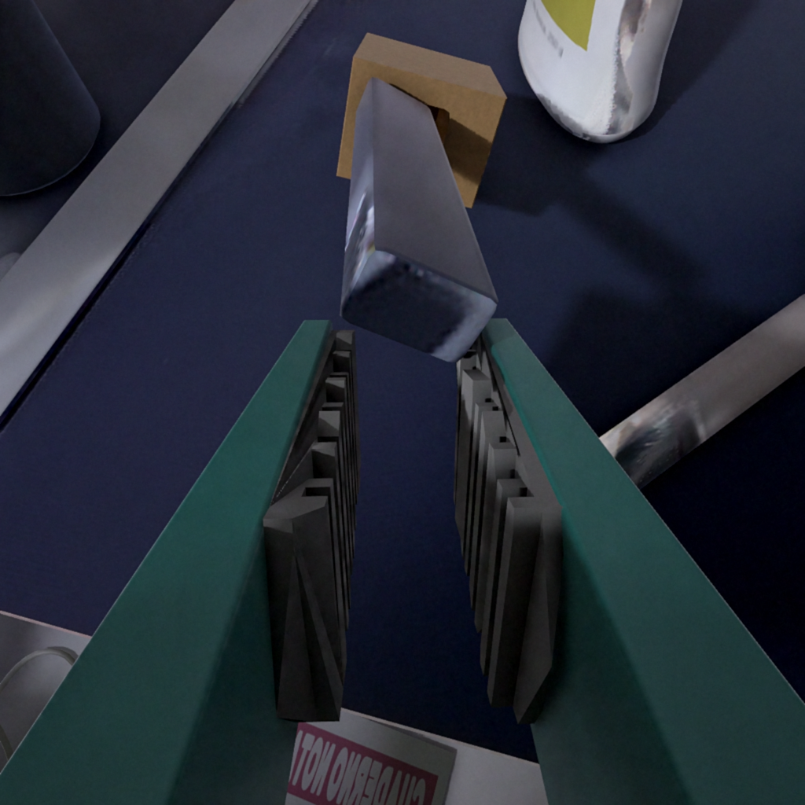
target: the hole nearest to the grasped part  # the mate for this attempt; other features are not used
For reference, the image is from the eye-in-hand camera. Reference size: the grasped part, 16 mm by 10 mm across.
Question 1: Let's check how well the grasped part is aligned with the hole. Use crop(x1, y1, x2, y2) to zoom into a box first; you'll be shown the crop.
crop(290, 0, 480, 190)
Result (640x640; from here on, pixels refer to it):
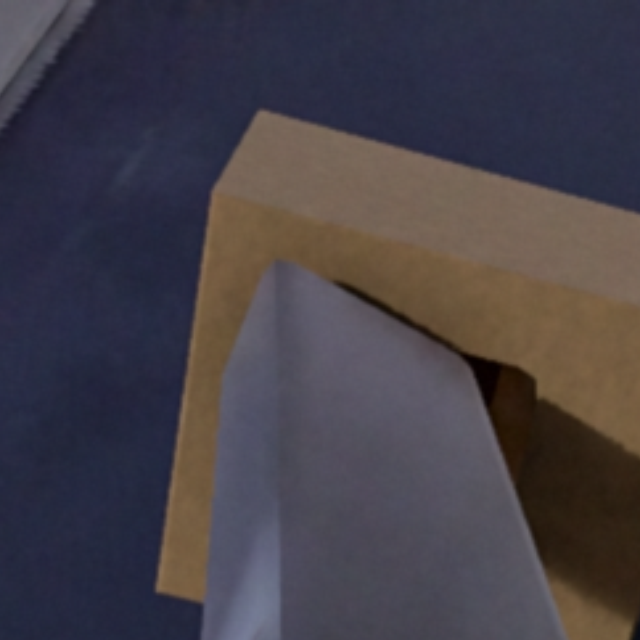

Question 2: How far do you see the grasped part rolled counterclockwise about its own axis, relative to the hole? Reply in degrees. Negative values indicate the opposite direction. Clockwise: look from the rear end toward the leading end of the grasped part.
-14

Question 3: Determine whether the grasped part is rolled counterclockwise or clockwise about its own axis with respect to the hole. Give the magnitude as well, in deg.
clockwise, 14 degrees

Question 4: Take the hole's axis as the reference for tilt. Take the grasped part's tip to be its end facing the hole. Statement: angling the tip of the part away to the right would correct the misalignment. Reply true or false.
true

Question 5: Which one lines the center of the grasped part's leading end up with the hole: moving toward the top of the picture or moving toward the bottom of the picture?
down

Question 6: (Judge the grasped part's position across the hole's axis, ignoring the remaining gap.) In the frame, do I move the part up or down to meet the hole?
down
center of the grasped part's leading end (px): (345, 378)
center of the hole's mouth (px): (401, 433)
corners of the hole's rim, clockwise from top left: (295, 307), (544, 373), (499, 548), (263, 490)
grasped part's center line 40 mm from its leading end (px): (369, 556)
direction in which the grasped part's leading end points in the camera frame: [-0.05, -0.65, 0.76]
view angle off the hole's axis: 14 degrees

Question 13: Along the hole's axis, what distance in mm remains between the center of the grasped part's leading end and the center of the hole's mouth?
Unclear from nearly end-on: probably 0 to 16 mm. A side view would help.
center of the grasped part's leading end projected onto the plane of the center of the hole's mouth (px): (347, 365)
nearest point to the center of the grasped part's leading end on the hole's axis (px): (400, 446)
